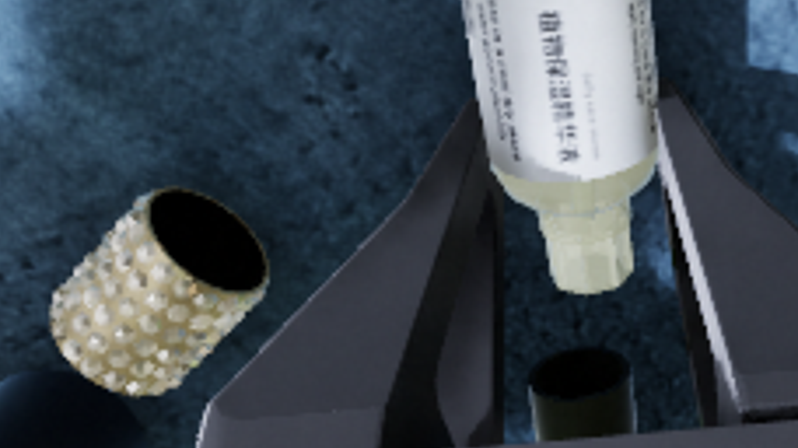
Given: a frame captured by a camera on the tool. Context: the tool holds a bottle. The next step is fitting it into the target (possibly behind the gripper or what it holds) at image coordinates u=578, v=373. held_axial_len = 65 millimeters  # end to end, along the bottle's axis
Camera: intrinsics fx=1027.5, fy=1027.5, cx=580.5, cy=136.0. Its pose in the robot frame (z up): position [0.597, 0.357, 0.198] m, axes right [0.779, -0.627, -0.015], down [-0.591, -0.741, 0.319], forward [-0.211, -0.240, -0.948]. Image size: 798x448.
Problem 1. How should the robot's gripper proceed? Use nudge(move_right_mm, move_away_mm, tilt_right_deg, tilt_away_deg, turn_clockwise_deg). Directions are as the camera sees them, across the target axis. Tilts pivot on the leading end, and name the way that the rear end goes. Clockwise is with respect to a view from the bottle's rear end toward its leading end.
nudge(-4.6, 1.6, 0, 7, 0)

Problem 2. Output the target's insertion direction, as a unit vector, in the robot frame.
[-0.53, -0.85, 0.01]

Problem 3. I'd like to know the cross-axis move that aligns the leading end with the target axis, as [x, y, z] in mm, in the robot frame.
[-4.0, 2.5, -1.2]

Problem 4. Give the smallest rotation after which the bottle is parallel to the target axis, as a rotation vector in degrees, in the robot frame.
[-6, 4, 0]
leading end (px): [592, 271]
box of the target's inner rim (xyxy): [535, 350, 622, 397]
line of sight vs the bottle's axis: 58°
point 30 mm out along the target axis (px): [557, 215]
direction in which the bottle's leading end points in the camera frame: [0.12, 0.90, 0.42]
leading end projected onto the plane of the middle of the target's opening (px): [605, 374]
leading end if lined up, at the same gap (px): [564, 270]
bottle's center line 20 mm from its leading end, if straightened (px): [577, 159]
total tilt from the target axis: 7°
